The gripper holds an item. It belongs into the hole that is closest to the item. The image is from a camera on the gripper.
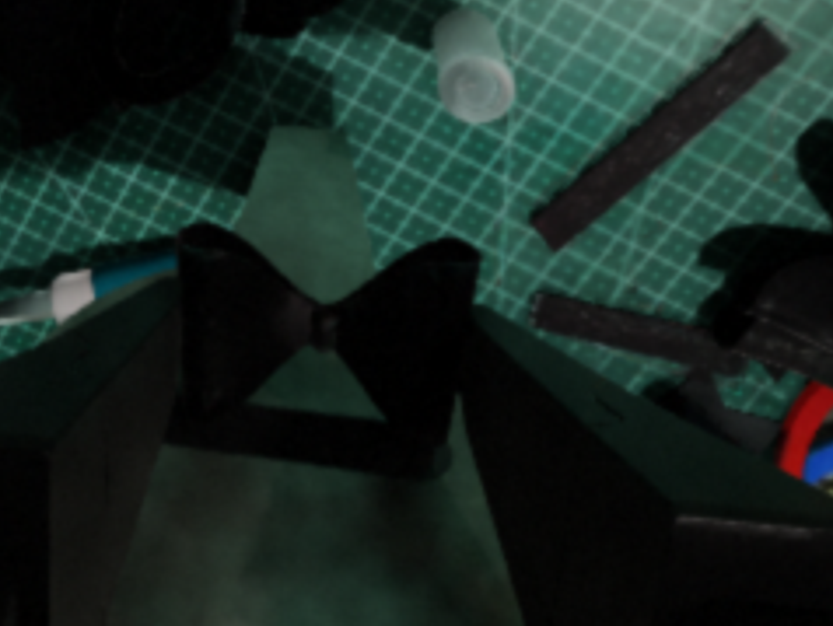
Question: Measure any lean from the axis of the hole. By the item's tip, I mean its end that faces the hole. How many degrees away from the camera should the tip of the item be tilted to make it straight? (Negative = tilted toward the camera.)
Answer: 4°

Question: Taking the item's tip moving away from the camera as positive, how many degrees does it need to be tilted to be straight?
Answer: 4°

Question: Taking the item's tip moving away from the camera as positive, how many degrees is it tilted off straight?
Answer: -4°

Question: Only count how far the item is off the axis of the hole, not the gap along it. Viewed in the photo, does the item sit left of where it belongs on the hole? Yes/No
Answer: No

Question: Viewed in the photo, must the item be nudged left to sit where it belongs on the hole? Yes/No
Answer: Yes

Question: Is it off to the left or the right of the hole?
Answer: right
